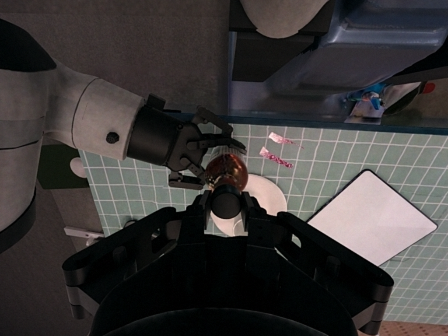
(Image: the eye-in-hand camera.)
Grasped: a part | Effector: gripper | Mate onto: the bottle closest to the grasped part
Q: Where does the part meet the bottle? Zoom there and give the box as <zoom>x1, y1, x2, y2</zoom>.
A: <zoom>170, 130, 270, 230</zoom>
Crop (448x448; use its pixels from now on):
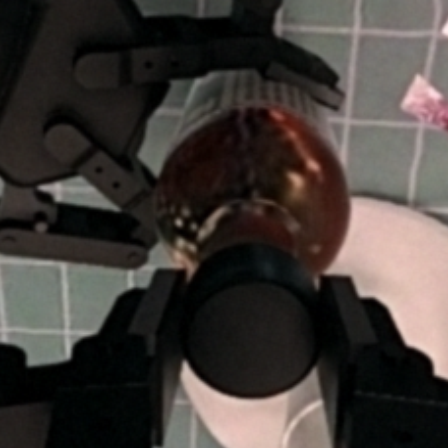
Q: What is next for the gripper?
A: Swing the part's rear end 4° further from the camera, pivoting on its leading end. Shift the part 4.9 mm further from the camera. Then guide it straight on.
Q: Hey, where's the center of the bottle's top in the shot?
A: (250, 277)
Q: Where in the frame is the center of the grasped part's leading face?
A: (251, 303)
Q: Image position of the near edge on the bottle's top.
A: (251, 233)
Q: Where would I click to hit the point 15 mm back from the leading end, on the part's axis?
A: (251, 338)
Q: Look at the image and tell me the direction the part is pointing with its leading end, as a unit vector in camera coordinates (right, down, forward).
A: [0.02, -0.30, 0.95]
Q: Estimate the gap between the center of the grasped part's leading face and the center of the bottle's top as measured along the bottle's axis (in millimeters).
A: 20.6 mm
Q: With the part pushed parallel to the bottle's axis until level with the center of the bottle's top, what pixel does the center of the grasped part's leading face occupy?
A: (252, 260)
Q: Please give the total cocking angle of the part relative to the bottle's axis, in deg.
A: 4°
